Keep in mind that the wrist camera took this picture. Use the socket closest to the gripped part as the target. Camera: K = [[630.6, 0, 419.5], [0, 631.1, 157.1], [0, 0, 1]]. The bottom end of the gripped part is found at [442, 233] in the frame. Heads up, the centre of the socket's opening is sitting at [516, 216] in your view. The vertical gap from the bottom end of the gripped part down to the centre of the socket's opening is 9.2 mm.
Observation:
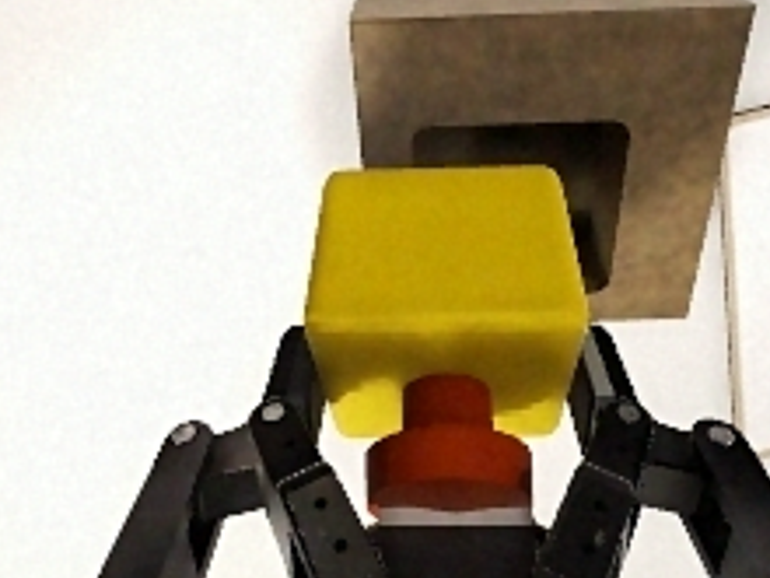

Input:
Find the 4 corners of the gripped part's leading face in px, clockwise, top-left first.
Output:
[330, 166], [551, 161], [532, 287], [354, 290]

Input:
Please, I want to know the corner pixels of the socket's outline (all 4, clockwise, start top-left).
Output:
[409, 127], [632, 119], [608, 292], [417, 298]

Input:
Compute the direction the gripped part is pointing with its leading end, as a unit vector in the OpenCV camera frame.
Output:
[0.00, -0.70, 0.71]

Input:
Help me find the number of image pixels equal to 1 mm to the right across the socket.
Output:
2.9

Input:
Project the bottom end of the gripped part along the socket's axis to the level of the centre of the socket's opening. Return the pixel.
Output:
[441, 218]

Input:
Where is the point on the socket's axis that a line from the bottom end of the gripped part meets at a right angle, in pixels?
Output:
[520, 231]

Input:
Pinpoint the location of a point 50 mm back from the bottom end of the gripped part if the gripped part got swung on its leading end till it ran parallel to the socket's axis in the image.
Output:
[448, 344]

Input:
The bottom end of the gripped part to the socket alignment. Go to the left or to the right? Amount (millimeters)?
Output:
Right, 25.7 mm

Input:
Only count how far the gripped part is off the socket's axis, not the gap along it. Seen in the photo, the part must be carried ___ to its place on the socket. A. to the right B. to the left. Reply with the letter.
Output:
A

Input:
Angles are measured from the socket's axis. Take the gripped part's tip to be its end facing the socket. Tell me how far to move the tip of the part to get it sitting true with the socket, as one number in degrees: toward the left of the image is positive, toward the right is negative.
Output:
3°

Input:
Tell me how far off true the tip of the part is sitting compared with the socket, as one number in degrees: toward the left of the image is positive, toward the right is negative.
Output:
-3°

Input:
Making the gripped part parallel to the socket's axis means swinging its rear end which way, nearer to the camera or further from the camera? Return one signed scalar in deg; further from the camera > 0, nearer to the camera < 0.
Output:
-16

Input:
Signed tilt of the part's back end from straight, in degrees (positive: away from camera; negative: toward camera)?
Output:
+16°
